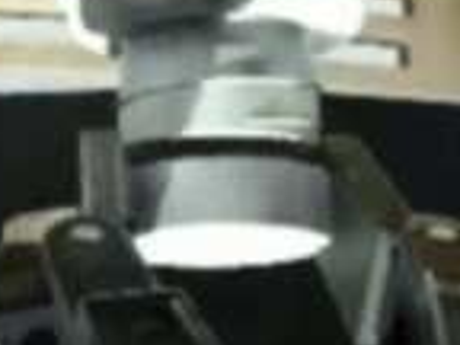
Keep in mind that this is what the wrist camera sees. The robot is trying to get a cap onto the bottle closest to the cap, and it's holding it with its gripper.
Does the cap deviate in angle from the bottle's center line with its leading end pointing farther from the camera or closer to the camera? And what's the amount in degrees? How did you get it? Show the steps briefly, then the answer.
If it were straight, the cap would be seen about 84° from end-on
It's seen about 76° from end-on
Its back end leans 84 - 76 = 8° closer to the camera, so its leading end points farther from the camera
Answer: Farther, 8 degrees
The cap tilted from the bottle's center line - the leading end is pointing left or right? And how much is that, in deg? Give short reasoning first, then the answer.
Leading end at (219, 185)
10 mm back along its center line: (221, 241)
If it were straight, that would be at (220, 242)
The difference has a component of 1.0 px right
At about 5.66 px/mm, that's 1.0 / 5.66 = 0.2 mm
Its back end leans asin(0.2 / 10) = 1° that way, so its leading end points left
Answer: Left, 1 degree
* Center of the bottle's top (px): (219, 149)
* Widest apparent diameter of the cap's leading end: 225 px
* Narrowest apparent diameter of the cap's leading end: 54 px
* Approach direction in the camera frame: [0.00, -1.00, 0.08]
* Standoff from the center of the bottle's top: 5.8 mm
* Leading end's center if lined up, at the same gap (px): (219, 182)
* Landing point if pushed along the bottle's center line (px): (219, 153)
